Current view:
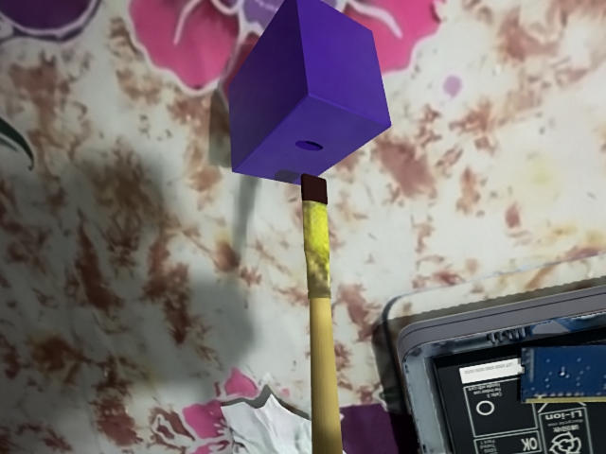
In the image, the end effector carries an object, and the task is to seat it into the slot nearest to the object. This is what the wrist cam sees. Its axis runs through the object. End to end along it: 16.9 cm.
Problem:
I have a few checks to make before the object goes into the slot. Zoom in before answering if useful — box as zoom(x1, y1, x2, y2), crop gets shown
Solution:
zoom(220, 110, 430, 320)
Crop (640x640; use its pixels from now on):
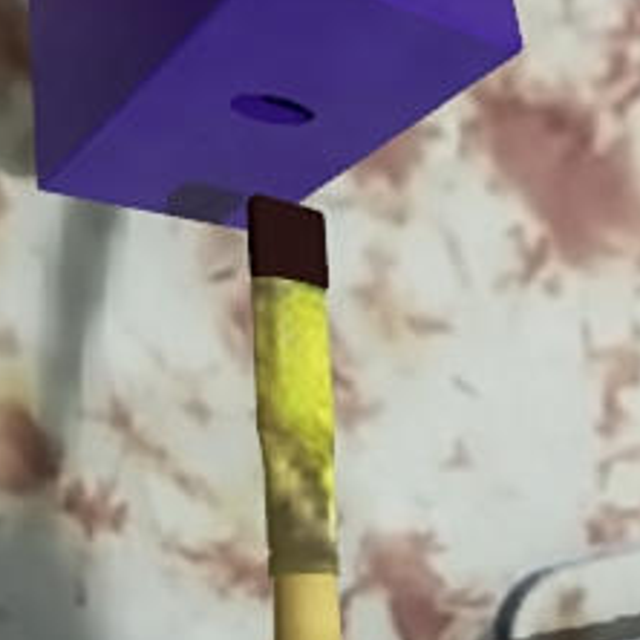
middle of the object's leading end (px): x=285, y=204
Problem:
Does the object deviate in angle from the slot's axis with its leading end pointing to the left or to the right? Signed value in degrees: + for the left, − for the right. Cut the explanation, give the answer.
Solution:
-3.7
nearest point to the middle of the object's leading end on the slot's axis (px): x=283, y=197
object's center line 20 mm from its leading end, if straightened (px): x=306, y=375
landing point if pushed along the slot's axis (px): x=274, y=117
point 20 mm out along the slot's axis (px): x=292, y=274
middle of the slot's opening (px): x=272, y=110
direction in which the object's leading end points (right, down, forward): [-0.04, -0.95, 0.31]
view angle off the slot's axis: 59.8 degrees
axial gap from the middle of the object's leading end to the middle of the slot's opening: 11.0 mm
